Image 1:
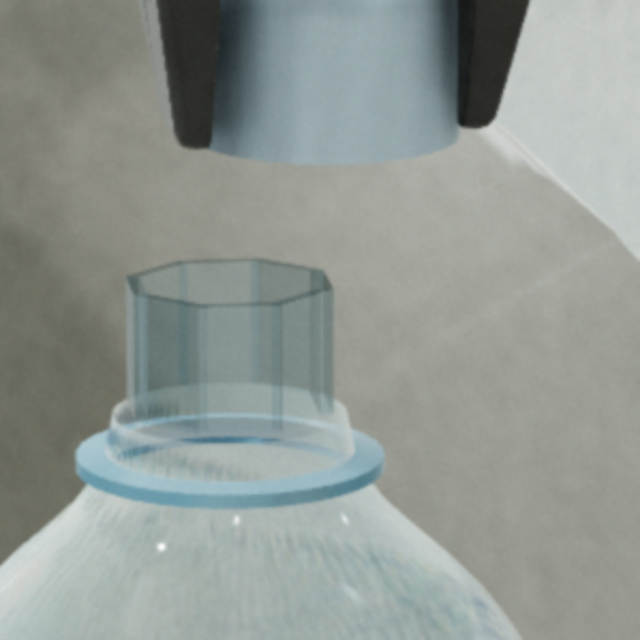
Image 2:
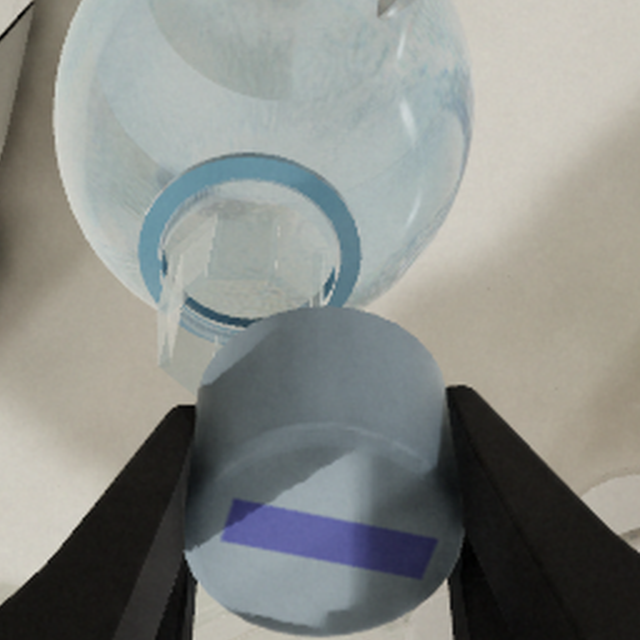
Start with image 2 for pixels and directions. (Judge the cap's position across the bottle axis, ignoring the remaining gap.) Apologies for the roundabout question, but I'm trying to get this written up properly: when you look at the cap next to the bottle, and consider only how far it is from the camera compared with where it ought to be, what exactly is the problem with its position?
It's too close to the camera
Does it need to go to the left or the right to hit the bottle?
left
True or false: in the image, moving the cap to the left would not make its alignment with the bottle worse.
True
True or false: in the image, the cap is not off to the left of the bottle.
True
